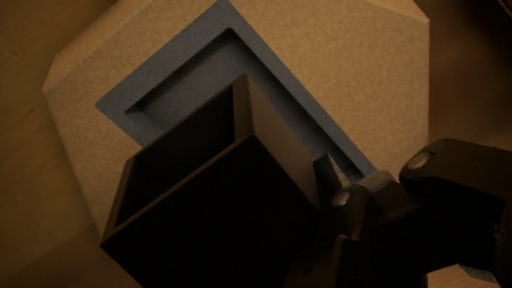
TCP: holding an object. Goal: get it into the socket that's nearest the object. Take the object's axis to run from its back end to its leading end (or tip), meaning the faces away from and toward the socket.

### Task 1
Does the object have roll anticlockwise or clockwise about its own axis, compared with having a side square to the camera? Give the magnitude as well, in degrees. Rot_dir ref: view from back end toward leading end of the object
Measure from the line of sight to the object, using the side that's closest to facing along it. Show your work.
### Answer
Across its leading end, its midline runs from [209, 251] to [326, 173]
Square to the camera, that would run from [195, 224] to [338, 201]
So it's rolled about 28° anticlockwise
Answer: 28° anticlockwise
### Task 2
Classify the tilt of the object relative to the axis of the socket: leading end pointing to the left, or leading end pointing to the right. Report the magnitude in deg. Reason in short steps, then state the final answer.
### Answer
Leading end at [267, 213]
30 mm back along its center line: [276, 272]
If it were straight, that would be at [279, 285]
The difference has a component of 1.1 px to the left
At about 3.75 px/mm, that's 1.1 / 3.75 = 0.3 mm
Its back end leans asin(0.3 / 30) = 1° that way, so its leading end points to the right
Answer: 1° right
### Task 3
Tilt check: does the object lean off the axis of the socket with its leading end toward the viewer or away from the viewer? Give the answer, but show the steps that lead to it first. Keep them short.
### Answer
Leading end at [267, 213]
30 mm back along its center line: [276, 272]
If it were straight, that would be at [279, 285]
The difference has a component of 11.9 px toward the viewer
At about 2.64 px/mm, that's 11.9 / 2.64 = 4.5 mm
Its back end leans asin(4.5 / 30) = 9° that way, so its leading end points away from the viewer
Answer: Away
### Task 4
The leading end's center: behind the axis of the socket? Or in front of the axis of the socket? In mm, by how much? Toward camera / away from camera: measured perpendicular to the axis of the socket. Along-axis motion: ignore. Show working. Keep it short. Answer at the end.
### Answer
Leading end at [267, 213], socket at [252, 148]
Gap along the axis ≈ 42.9 mm
Pushed straight in, it lands at [253, 137]
Its miss has a component of 10.1 px toward the viewer
Scale that way ≈ 2.25 px/mm
Offset = 10.1 / 2.25 = 4.5 mm
Answer: 4.5 mm in front
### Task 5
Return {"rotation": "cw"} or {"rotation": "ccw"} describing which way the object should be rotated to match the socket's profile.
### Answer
{"rotation": "ccw"}
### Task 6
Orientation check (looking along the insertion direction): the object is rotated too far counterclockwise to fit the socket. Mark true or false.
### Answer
False
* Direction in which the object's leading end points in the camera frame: [-0.07, -0.42, 0.90]
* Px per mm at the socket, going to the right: 2.7
